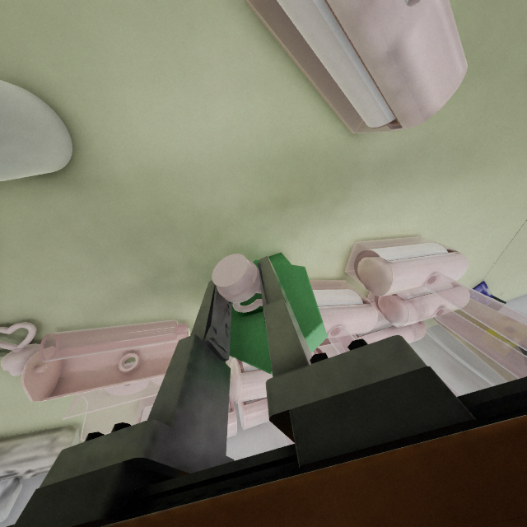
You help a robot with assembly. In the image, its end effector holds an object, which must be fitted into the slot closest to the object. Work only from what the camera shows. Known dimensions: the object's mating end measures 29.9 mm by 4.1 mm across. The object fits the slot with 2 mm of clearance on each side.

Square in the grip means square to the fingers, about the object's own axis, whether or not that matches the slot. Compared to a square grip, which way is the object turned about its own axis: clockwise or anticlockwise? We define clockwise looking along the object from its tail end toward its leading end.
Clockwise
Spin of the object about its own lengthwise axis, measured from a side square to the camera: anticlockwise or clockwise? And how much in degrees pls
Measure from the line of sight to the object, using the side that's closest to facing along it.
Clockwise, 30 deg
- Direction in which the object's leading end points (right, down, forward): [0.37, 0.59, 0.71]
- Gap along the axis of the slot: 2.6 mm
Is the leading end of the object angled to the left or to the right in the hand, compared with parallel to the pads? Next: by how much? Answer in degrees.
0 deg
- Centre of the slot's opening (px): (261, 305)
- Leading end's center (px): (261, 306)
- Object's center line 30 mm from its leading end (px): (238, 280)
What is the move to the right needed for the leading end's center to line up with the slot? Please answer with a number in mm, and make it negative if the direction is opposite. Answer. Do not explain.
-1.0
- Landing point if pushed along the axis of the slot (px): (263, 308)
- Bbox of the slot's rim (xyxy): [237, 294, 287, 317]
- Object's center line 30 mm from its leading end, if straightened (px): (240, 283)
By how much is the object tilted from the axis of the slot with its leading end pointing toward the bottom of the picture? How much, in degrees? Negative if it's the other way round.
4
